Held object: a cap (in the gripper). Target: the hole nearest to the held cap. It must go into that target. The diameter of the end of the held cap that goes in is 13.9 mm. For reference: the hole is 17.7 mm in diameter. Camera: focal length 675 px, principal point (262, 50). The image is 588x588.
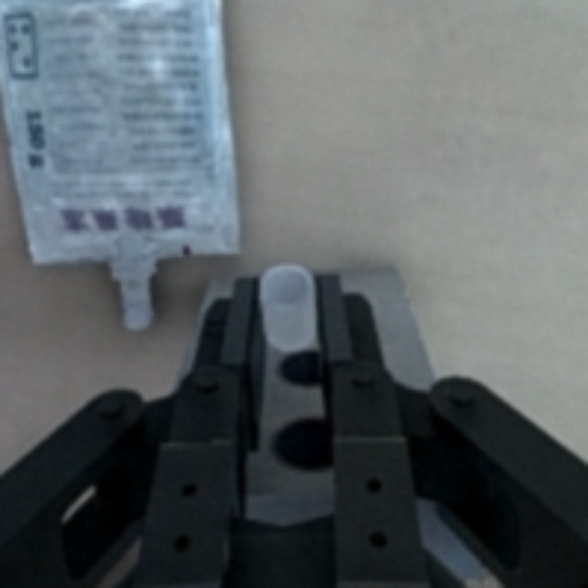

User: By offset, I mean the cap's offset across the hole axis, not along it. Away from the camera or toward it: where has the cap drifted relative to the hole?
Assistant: Toward it

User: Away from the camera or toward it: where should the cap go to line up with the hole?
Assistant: Away from it

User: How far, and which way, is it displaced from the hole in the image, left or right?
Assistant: 5.2 mm left

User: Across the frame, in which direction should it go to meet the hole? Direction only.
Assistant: right

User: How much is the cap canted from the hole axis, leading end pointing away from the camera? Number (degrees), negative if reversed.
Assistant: 24

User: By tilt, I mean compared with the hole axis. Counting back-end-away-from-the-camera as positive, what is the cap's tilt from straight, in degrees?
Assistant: -24 degrees
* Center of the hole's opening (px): (312, 367)
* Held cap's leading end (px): (290, 332)
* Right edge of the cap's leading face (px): (316, 330)
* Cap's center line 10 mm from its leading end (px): (288, 306)
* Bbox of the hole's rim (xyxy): [280, 351, 344, 385]
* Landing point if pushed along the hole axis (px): (294, 381)
